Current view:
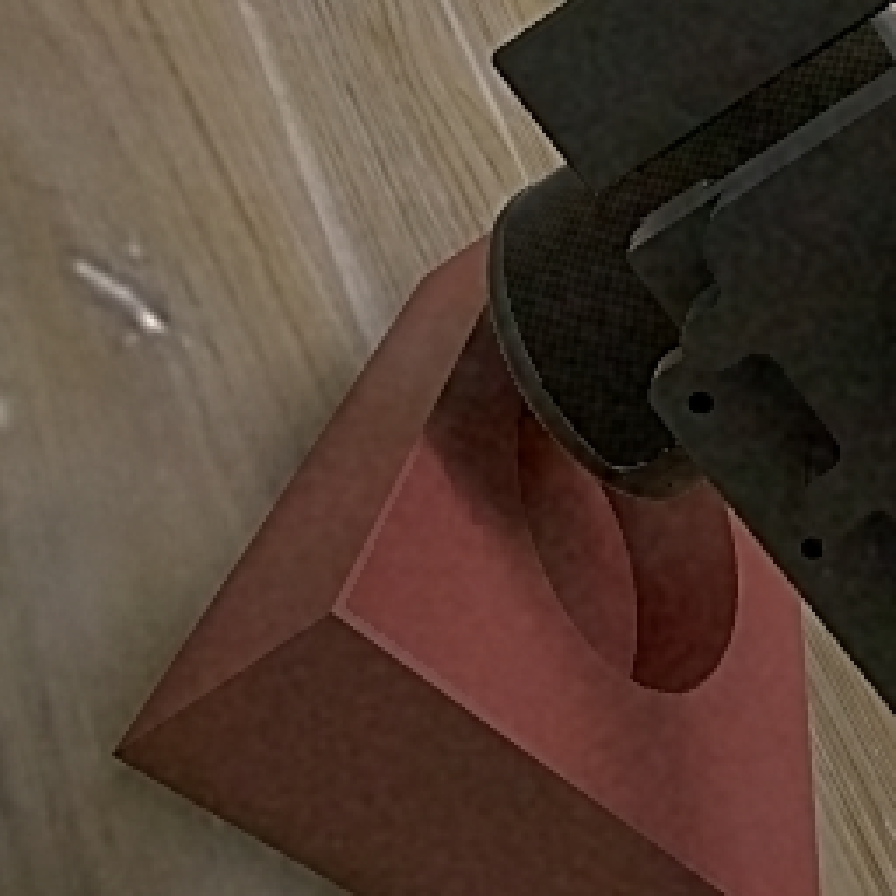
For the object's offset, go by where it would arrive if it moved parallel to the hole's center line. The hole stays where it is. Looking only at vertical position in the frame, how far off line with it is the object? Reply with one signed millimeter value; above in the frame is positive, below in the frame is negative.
+37 mm
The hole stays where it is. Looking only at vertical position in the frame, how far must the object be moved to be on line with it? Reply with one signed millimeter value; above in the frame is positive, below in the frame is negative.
-37 mm
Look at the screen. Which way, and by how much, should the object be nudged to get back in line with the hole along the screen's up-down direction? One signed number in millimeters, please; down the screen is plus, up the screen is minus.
+37 mm
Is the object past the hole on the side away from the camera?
No
